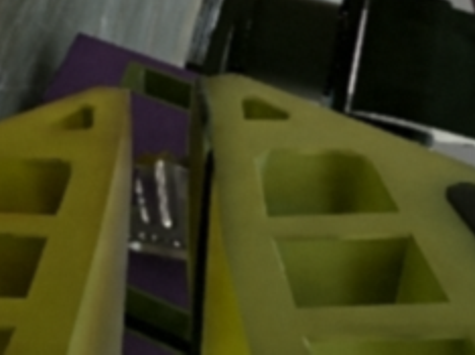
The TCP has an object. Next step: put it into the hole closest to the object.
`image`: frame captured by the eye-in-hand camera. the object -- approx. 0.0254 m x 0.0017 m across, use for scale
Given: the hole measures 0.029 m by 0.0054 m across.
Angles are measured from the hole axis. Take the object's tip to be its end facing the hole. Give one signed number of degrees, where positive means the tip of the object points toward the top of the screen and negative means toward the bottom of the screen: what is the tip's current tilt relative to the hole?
4
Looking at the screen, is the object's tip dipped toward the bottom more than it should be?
No
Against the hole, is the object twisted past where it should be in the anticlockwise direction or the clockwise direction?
anticlockwise
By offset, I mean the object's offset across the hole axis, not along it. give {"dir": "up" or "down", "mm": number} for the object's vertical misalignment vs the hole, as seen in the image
{"dir": "up", "mm": 7.7}
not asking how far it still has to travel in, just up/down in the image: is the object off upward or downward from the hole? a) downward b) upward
b
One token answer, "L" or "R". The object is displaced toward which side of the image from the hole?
R
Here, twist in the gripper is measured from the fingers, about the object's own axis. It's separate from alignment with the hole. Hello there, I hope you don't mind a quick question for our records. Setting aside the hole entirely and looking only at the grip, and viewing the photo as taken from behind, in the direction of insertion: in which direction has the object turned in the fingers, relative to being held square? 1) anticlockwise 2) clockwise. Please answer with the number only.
2
